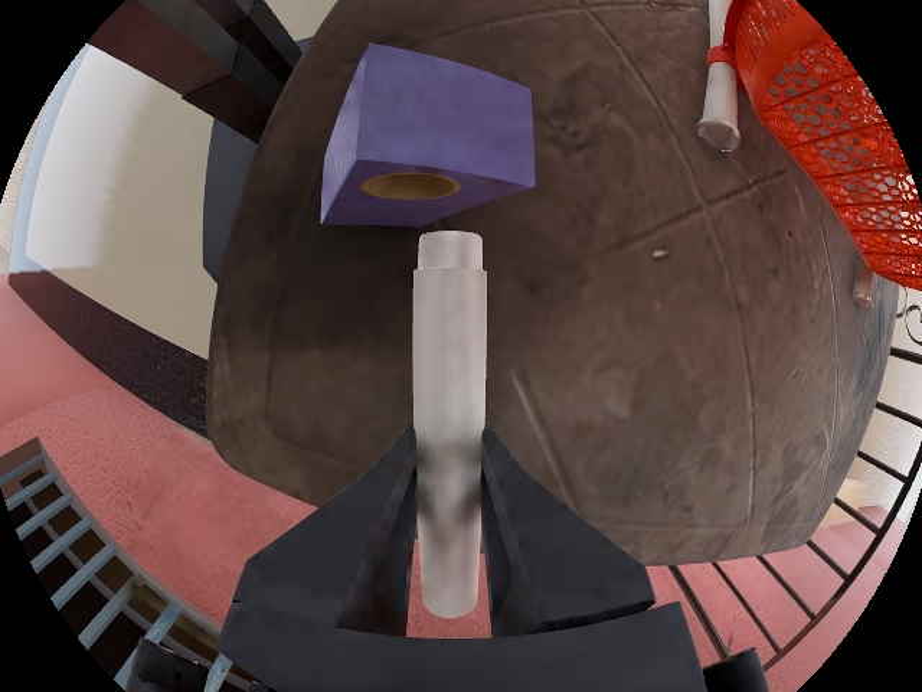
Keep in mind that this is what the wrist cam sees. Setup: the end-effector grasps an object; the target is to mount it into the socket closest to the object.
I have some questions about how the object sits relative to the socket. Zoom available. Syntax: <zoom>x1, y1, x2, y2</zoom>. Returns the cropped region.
<zoom>270, 150, 620, 500</zoom>
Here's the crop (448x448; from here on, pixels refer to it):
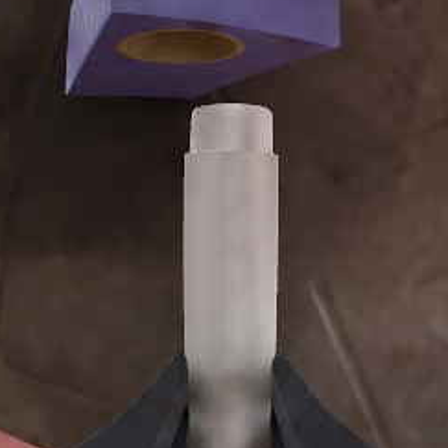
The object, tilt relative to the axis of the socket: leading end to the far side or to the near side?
far side
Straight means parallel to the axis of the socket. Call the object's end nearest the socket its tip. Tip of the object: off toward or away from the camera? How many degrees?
Away, 3°
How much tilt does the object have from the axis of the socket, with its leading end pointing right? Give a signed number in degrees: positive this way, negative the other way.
+1
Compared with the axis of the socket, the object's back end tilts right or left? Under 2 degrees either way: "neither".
neither
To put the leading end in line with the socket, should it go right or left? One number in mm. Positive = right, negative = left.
-12.5
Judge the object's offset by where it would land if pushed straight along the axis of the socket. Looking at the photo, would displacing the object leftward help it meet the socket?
Yes
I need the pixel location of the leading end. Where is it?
(232, 110)
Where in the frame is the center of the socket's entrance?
(180, 48)
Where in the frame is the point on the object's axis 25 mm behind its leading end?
(230, 215)
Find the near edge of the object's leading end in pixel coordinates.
(234, 103)
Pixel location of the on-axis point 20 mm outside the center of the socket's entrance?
(179, 129)
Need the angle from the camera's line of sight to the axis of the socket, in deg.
74
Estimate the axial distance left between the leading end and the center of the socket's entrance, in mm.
15.7
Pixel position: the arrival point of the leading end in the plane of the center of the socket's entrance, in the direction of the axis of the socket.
(232, 48)
